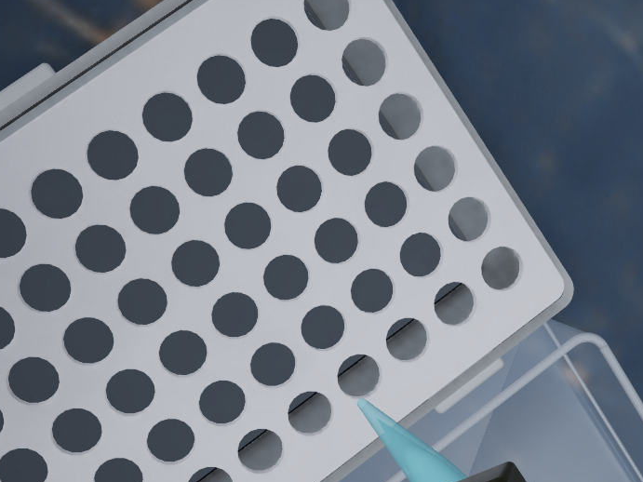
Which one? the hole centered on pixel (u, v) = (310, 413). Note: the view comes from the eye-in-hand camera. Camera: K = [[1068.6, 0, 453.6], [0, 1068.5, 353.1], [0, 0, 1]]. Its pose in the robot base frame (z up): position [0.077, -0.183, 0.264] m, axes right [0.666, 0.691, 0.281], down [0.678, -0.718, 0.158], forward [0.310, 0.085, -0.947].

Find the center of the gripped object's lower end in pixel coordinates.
(361,402)
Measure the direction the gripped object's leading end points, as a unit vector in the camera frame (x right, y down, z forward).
[-0.40, -0.28, 0.87]
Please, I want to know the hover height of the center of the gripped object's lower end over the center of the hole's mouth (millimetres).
11 mm
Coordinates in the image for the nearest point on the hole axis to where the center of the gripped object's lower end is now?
(320,427)
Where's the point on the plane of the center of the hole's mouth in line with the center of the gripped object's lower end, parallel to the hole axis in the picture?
(349,390)
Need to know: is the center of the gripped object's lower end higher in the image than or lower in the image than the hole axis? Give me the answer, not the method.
Higher
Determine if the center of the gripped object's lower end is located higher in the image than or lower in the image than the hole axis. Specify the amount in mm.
Higher, 4 mm
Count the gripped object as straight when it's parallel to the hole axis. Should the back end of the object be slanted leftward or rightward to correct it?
It should be slanted leftward.
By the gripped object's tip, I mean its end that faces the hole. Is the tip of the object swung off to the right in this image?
No.
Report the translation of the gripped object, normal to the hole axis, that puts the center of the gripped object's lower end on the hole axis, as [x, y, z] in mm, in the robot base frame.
[-2.0, -7.4, 0.0]
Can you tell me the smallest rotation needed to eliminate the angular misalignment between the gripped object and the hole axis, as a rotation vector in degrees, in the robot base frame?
[0, -11, 0]
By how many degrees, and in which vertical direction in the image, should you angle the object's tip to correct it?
8° down
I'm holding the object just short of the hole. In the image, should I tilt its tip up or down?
Down
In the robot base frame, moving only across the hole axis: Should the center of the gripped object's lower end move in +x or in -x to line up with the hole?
-x
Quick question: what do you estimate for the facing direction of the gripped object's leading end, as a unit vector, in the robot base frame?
[-0.19, 0.00, -0.98]
